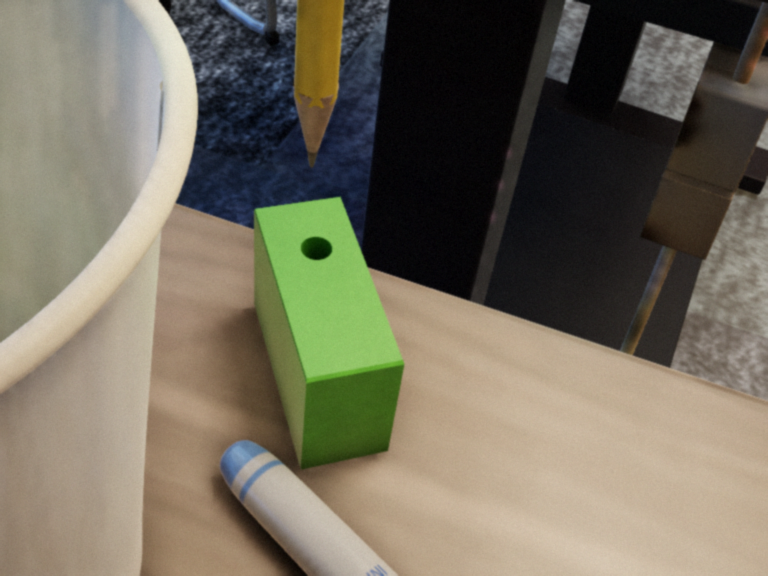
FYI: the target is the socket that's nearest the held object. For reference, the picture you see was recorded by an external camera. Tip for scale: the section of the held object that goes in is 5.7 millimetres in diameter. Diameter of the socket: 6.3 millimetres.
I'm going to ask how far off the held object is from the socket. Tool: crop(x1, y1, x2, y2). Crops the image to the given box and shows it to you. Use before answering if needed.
crop(120, 20, 440, 340)
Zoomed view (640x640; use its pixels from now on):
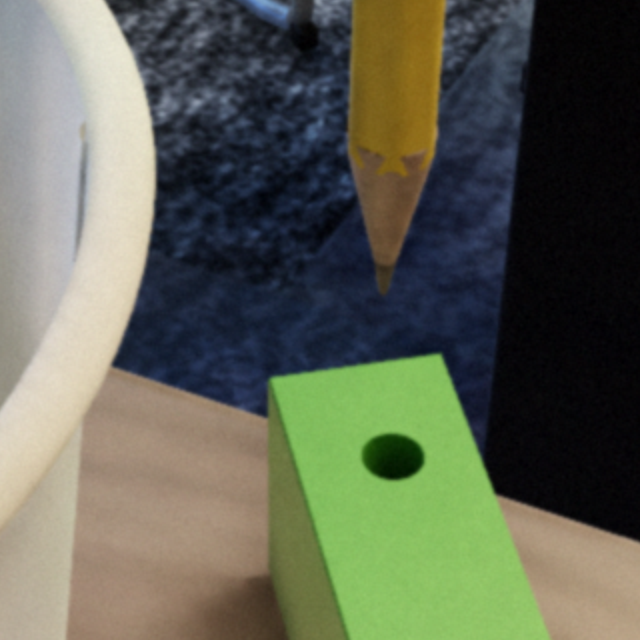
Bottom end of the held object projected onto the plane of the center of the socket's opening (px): (372, 493)
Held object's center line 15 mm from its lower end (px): (390, 154)
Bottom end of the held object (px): (383, 292)

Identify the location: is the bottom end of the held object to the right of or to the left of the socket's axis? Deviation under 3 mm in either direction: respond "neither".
neither

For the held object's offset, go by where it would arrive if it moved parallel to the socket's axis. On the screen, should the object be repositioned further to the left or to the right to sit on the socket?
It should be repositioned further to the right.

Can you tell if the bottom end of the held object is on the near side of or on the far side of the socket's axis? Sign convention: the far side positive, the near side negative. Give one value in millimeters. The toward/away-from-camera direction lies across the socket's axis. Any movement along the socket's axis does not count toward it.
-5.1

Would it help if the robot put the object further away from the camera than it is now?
Yes
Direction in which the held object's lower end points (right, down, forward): [-0.10, 0.66, 0.74]
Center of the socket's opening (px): (393, 456)
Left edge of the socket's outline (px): (361, 454)
